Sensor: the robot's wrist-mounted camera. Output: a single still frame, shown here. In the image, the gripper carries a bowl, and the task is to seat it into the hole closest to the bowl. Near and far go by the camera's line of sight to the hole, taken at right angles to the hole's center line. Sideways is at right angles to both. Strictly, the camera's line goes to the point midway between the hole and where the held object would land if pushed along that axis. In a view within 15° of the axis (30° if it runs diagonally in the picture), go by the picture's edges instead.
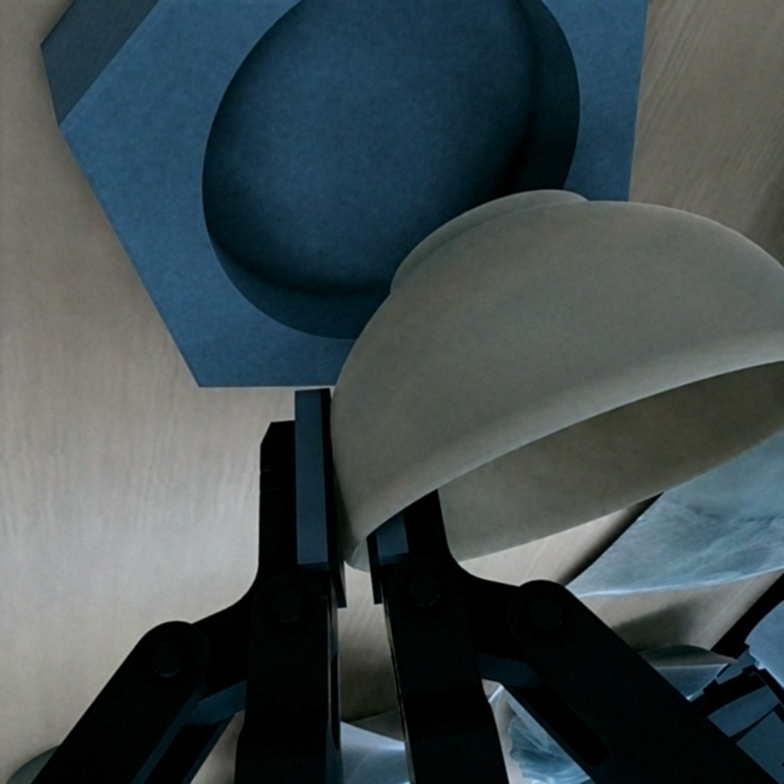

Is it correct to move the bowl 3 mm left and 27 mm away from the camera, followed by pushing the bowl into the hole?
No. That move goes the wrong way. Tilt the bowl's back end 14.5° right and 14.8° toward the camera, pivoting on its leading end. Shift the bowl 3 mm left and 27 mm toward the camera. Then guide it straight in.
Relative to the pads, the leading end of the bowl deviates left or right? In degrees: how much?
Left, 11.6°
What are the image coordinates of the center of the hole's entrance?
(404, 180)
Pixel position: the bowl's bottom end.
(493, 264)
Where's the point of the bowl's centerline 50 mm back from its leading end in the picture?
(584, 470)
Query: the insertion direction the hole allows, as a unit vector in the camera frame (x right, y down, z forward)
[-0.38, -0.66, 0.65]
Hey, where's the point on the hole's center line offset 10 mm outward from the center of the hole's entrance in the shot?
(424, 204)
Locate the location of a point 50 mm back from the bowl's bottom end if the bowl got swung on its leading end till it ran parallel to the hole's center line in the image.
(625, 418)
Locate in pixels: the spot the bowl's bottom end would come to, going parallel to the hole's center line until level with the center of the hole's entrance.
(474, 242)
